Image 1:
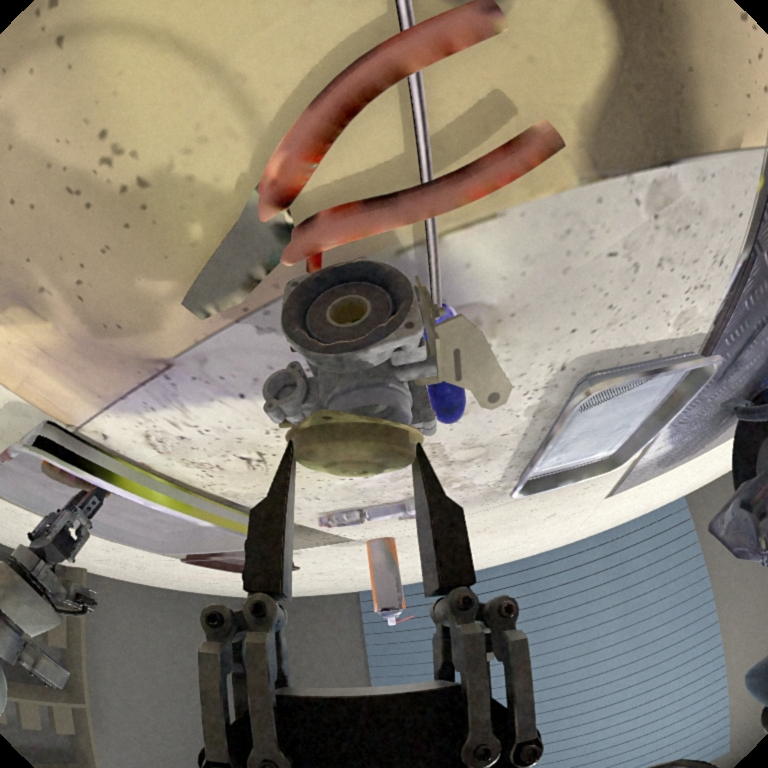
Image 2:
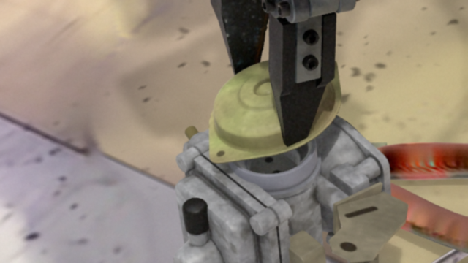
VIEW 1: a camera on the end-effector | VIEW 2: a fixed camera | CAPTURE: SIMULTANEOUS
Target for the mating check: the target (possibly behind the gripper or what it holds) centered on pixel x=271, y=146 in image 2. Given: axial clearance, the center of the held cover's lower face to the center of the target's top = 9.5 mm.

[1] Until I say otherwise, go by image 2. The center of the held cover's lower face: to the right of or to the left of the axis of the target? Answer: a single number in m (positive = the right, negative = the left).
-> 0.0027
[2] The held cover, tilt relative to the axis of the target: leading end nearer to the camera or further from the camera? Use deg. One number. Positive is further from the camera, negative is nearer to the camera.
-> -1
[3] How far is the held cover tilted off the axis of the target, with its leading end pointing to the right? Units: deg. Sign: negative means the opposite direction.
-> 11
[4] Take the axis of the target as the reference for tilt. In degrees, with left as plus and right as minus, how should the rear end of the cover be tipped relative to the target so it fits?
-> -11°
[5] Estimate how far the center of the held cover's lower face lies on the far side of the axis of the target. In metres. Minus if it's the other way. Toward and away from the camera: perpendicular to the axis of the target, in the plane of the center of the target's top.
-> 0.0093
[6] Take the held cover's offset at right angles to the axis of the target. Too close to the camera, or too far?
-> Too far.
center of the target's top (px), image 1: [371, 425]
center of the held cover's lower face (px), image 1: [354, 441]
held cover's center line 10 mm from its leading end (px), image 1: [354, 466]
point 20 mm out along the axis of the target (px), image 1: [377, 470]
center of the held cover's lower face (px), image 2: [274, 110]
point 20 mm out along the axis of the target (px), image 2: [267, 105]
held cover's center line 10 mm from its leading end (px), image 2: [267, 90]
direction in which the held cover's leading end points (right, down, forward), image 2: [0.29, 0.74, 0.61]
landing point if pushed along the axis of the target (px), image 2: [276, 129]
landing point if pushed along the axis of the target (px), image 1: [352, 419]
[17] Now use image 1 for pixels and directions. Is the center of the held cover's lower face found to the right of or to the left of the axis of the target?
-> left
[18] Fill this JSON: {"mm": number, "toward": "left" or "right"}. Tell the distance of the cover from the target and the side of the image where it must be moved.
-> {"mm": 7.1, "toward": "right"}
